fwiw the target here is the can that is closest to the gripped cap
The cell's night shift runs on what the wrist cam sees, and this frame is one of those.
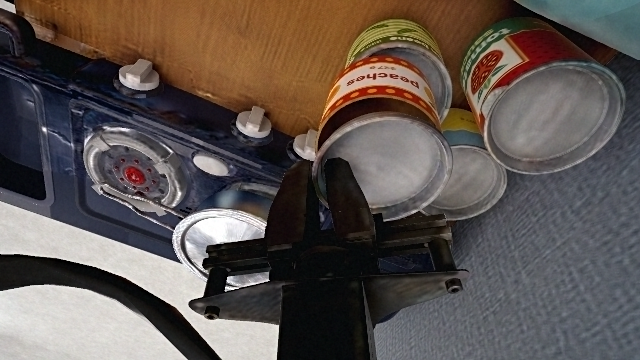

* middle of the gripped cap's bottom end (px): (379, 163)
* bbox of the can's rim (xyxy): [317, 97, 442, 199]
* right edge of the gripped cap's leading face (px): (440, 158)
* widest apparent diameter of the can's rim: 125 px
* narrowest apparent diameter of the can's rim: 102 px
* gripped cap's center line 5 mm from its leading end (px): (380, 170)
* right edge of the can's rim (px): (442, 153)
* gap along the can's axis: 9.1 mm
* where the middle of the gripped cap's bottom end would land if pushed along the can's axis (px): (379, 153)
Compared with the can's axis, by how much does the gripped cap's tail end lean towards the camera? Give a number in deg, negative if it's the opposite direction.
-5
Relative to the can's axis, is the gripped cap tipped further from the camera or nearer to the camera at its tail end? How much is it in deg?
further, 5 degrees
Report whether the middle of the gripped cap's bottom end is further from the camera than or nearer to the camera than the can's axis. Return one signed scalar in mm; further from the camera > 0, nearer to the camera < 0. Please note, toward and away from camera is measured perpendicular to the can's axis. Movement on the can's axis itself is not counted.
0.2
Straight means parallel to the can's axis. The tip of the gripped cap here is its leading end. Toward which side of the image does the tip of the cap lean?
Left
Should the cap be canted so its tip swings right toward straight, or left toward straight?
Right
